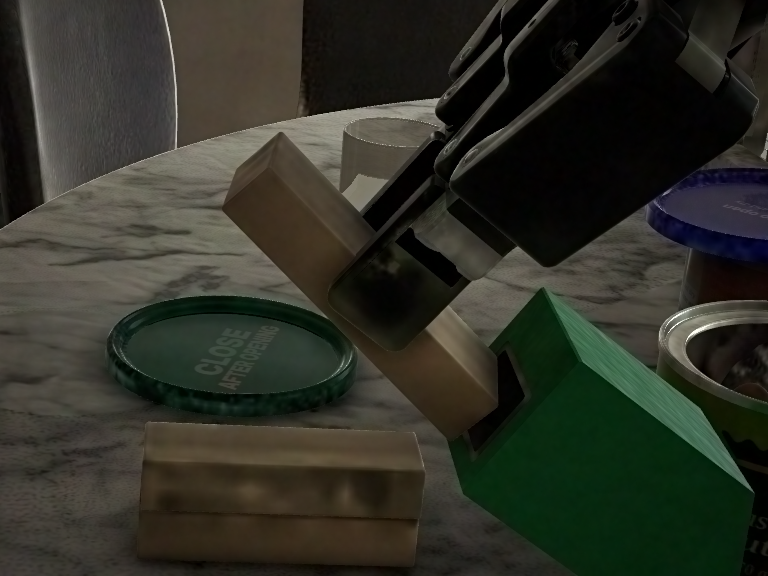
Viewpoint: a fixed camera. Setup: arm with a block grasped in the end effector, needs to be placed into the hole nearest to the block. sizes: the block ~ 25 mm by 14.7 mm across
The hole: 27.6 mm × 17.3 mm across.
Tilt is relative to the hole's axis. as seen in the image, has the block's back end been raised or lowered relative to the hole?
it's been raised.
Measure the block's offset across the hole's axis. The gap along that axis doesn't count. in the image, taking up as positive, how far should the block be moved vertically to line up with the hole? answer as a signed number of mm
+2 mm
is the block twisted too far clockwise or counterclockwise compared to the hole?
clockwise
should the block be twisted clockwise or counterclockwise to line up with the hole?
counterclockwise
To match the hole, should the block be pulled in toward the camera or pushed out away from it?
Pulled in
